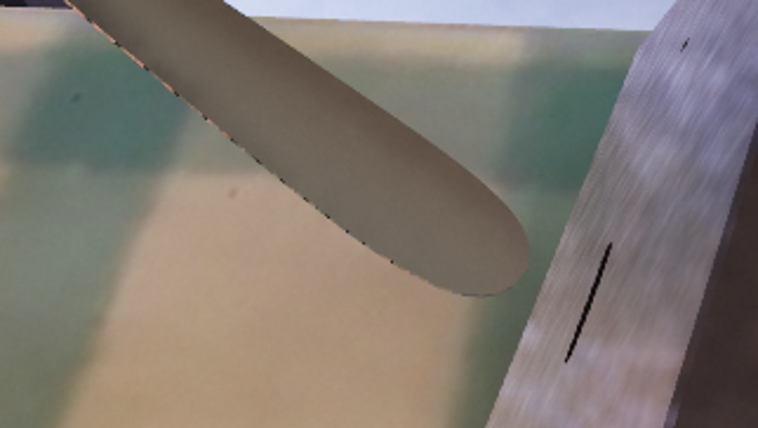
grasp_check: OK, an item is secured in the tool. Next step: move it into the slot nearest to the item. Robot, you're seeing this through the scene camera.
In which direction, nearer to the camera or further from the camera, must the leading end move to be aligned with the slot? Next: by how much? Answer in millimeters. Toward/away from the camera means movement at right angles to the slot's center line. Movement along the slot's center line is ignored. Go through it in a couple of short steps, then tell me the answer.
Leading end at (519, 277), slot at (590, 299)
Gap along the axis ≈ 7.7 mm
Pushed straight in, it lands at (580, 308)
Its miss has a component of 4.1 px further from the camera
Scale that way ≈ 1.87 px/mm
Offset = 4.1 / 1.87 = 2.2 mm
So: 2.2 mm nearer
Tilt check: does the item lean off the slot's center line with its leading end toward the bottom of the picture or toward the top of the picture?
Down
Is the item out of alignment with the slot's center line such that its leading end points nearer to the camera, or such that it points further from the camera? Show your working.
If it were straight, the item would be seen about 81° from end-on
It's seen about 93° from end-on
Its tail end leans 93 - 81 = 12° further from the camera, so its leading end points nearer to the camera
So: Nearer
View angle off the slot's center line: 78°
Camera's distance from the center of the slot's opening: 14.5 cm
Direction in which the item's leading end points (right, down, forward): [0.81, 0.58, 0.05]
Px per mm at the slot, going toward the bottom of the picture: 9.2
